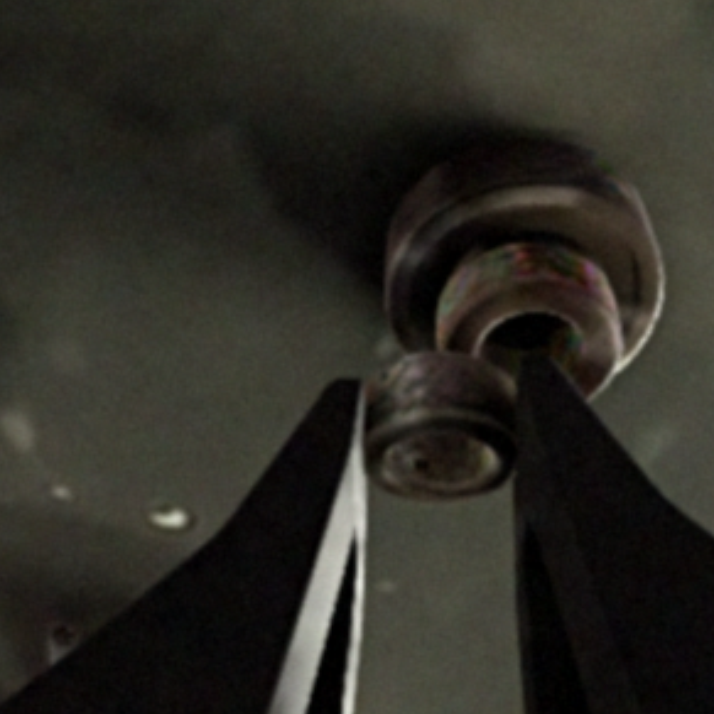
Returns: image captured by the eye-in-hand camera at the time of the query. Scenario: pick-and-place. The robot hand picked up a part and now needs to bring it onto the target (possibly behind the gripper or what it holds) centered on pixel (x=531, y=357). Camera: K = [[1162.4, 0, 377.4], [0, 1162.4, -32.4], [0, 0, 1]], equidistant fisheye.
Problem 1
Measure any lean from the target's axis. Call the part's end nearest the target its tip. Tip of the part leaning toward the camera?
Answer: Yes
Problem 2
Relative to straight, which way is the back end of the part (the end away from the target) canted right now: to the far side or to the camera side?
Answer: Far side
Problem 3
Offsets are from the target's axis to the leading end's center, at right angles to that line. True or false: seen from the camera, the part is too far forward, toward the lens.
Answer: False
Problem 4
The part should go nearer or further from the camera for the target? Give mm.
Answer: Nearer, 2.3 mm.
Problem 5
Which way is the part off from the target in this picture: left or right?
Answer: left
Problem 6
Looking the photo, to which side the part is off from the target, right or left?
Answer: Left
